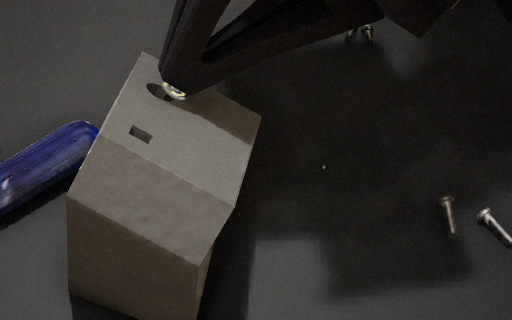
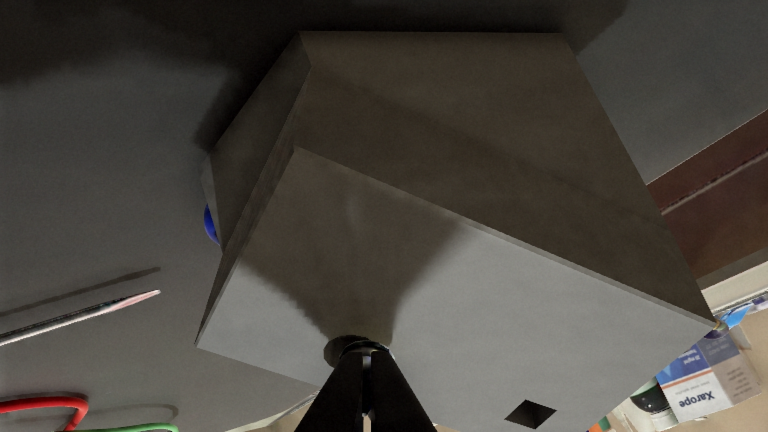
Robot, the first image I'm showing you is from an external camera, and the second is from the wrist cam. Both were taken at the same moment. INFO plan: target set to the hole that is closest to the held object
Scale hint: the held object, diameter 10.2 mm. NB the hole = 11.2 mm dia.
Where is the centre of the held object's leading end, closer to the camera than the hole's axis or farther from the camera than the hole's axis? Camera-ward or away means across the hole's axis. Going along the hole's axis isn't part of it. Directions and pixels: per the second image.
closer
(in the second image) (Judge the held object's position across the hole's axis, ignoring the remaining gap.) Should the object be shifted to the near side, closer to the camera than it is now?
No
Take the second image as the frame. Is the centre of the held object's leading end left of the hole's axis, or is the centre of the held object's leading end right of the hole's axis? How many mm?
right, 2.7 mm
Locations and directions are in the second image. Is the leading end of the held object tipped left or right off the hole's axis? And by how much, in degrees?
0°
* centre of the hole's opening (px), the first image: [160, 92]
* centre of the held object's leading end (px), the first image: [173, 93]
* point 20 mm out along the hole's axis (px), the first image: [186, 46]
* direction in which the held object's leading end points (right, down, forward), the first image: [-0.47, 0.79, 0.39]
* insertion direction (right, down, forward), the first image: [-0.47, 0.79, 0.39]
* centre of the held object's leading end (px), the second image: [367, 354]
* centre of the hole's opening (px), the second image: [352, 354]
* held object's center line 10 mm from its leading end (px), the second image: [364, 400]
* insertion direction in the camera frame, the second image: [0.02, -0.63, 0.78]
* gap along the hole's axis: 2.4 mm
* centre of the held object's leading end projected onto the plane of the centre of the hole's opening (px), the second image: [367, 343]
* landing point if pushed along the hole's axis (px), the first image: [170, 99]
